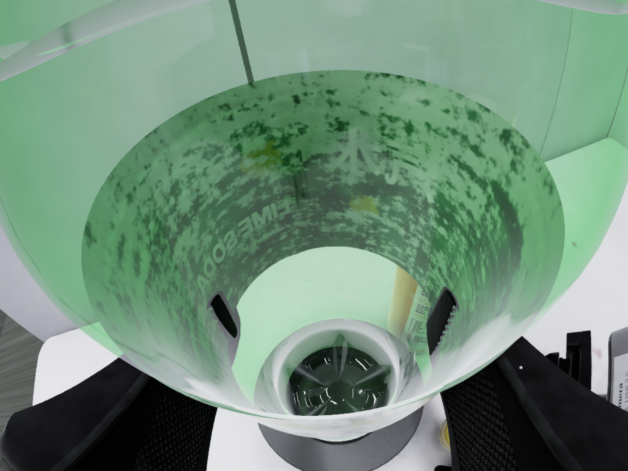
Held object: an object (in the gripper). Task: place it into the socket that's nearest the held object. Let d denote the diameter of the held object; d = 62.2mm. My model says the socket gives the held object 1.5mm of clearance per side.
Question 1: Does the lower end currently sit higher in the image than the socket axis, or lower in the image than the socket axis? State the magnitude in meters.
0.000 m
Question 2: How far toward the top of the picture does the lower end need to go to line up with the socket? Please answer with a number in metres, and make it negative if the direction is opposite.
0.000
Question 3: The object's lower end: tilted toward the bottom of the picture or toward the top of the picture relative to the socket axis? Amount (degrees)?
0.9° up
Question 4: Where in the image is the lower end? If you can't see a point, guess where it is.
(337, 392)
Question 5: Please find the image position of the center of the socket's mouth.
(337, 394)
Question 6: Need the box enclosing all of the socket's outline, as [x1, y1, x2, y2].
[285, 346, 390, 444]
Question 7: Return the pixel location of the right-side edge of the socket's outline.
(390, 389)
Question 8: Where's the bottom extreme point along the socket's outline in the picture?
(339, 444)
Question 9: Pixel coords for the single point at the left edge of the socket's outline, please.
(285, 395)
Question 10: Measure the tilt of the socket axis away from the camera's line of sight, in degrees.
11.4
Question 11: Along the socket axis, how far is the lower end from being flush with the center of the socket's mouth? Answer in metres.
Can't tell exactly when looking along the axis: about 0.000 to 0.010 m. A side view would settle it.
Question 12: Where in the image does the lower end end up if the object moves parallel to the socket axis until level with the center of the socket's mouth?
(338, 393)
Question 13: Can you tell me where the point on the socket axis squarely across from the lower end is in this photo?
(337, 392)
